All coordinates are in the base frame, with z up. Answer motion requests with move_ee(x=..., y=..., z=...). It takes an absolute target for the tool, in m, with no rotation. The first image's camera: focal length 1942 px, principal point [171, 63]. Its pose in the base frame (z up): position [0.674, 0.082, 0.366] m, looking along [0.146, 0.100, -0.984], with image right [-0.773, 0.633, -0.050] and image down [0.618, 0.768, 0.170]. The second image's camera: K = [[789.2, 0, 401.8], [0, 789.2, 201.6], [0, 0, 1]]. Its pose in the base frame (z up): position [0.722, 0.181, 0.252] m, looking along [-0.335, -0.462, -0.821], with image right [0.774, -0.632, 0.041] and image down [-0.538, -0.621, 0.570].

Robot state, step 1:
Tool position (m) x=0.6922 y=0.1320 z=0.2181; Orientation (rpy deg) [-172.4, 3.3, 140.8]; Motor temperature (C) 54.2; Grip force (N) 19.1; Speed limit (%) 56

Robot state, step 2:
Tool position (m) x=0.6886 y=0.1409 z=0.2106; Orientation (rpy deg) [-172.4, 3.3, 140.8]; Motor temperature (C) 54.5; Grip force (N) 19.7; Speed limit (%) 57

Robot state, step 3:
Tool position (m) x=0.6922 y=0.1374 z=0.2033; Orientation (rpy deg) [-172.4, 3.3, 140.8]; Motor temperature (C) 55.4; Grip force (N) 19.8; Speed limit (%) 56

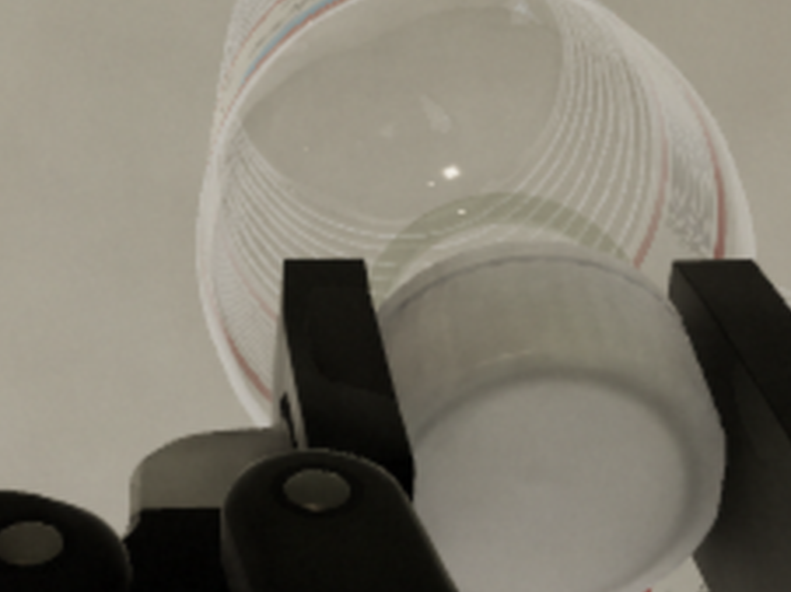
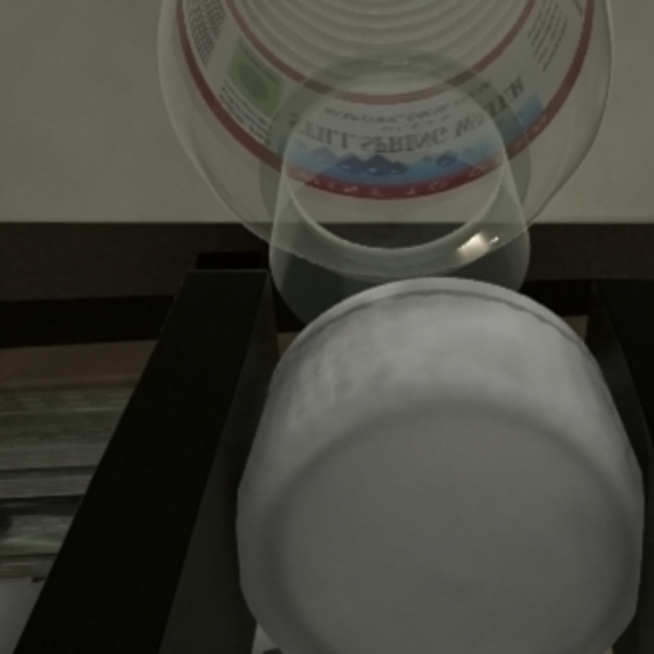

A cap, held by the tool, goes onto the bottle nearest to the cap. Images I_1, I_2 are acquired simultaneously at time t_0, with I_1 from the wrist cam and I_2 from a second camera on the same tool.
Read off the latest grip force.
19.8 N
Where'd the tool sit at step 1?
x=0.6922 y=0.1320 z=0.2181
